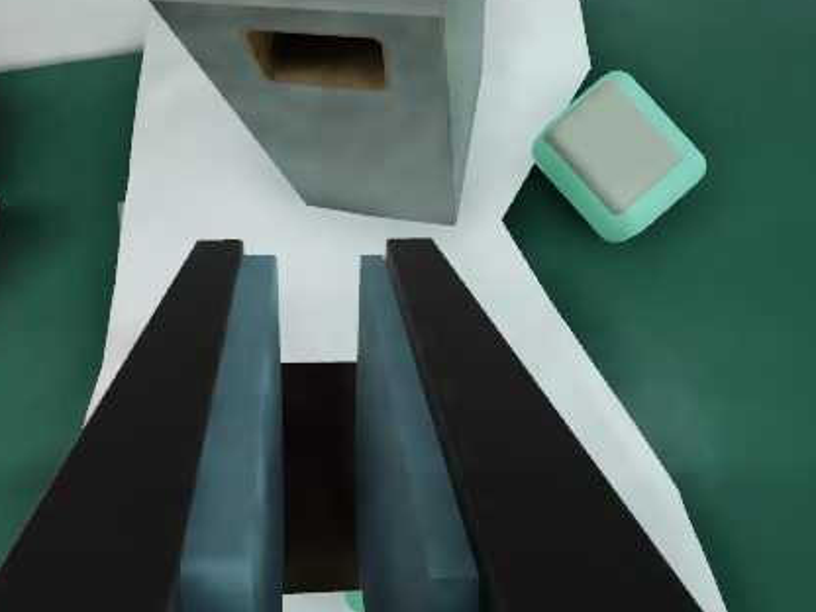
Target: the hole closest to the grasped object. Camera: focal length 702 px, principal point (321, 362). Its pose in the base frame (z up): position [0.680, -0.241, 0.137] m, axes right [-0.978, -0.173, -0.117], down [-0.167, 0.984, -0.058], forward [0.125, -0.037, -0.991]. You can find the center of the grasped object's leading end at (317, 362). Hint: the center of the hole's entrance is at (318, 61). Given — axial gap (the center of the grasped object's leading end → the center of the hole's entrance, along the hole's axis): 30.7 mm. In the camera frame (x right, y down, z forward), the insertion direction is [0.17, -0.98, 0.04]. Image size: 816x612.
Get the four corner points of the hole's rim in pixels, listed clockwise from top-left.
(236, 29), (380, 38), (392, 91), (267, 81)

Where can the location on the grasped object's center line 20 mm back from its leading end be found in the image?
(320, 556)

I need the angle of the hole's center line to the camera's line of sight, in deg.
65 degrees

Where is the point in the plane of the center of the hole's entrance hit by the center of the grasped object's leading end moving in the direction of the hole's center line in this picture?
(367, 74)

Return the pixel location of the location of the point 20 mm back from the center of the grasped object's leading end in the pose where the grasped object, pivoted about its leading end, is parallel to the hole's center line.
(283, 554)

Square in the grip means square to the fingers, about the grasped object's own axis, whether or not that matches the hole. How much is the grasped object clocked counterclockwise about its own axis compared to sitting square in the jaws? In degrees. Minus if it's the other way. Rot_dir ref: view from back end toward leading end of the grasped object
-5

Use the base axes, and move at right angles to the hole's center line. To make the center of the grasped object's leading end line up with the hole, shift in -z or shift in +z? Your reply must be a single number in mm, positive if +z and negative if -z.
1.5

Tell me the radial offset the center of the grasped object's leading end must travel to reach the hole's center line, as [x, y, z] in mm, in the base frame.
[5.1, 0.0, 1.5]

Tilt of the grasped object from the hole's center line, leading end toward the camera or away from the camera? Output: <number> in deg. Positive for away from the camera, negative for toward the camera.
-1

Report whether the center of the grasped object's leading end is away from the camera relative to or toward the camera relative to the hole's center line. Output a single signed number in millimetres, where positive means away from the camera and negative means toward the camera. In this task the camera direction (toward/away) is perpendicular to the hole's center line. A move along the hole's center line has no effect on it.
0.6

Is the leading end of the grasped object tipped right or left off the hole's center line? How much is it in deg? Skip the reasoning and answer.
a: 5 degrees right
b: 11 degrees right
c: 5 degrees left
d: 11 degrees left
d

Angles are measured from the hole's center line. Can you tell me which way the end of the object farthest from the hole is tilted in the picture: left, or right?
Right

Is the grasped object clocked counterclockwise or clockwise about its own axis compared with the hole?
clockwise

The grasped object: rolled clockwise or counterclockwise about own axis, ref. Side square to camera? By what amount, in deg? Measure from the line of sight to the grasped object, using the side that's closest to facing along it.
clockwise, 6 degrees

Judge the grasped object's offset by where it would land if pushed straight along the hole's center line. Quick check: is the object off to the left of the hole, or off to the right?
It's off to the right.

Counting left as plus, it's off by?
-5.2 mm

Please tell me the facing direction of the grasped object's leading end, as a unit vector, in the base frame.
[0.18, -0.98, 0.05]

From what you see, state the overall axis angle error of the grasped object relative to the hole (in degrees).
11 degrees
